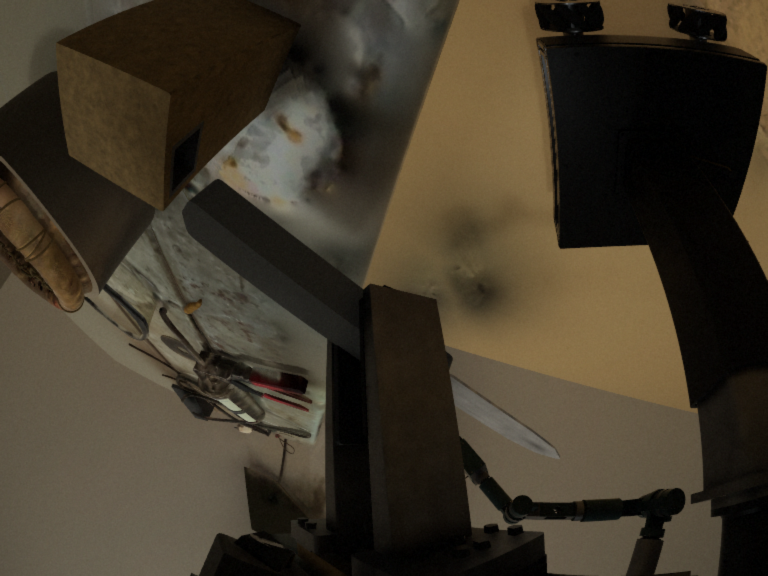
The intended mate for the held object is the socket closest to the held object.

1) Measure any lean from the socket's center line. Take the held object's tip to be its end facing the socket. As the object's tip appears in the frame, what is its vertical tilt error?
Tip tilted up

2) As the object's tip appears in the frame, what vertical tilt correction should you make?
Tip tilted down

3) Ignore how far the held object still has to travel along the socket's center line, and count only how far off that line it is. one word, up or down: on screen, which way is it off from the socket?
down

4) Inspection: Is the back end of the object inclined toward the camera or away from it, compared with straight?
The back end is inclined 6° toward the camera.

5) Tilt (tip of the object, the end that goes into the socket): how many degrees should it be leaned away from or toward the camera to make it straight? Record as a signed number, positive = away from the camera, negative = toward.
-6°

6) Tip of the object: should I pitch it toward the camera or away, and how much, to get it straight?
Toward, 6°
